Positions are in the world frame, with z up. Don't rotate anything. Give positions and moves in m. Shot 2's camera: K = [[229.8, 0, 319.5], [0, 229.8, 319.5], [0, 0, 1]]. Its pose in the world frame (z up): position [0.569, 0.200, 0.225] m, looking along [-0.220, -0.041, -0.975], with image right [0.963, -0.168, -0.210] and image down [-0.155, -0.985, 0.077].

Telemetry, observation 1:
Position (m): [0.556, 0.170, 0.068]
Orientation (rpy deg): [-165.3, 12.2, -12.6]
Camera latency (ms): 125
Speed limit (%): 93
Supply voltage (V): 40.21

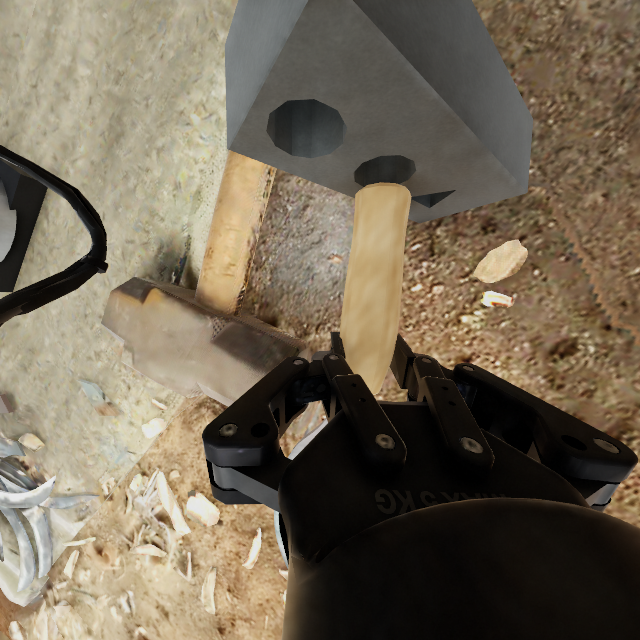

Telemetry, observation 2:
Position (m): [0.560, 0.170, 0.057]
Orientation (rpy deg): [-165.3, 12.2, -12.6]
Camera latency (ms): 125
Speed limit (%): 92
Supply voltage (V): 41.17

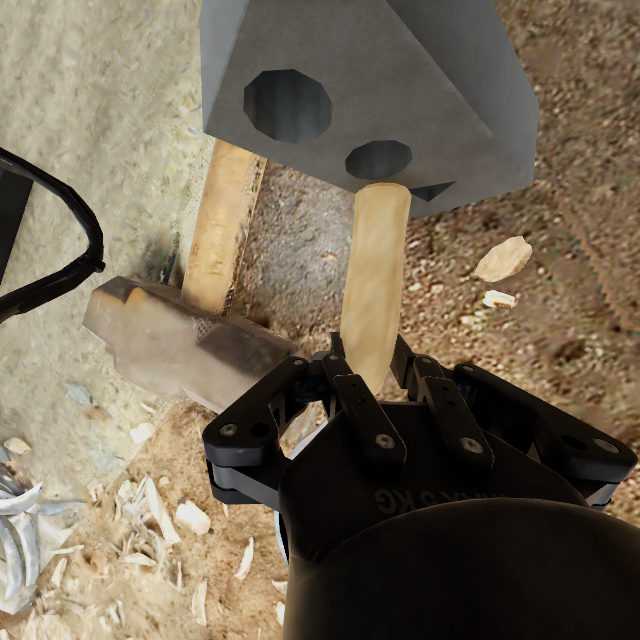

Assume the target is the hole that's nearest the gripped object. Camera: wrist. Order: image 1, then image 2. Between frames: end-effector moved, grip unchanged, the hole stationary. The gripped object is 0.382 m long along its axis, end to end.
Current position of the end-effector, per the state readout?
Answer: [0.560, 0.170, 0.057]

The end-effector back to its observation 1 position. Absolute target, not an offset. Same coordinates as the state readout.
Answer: [0.556, 0.170, 0.068]
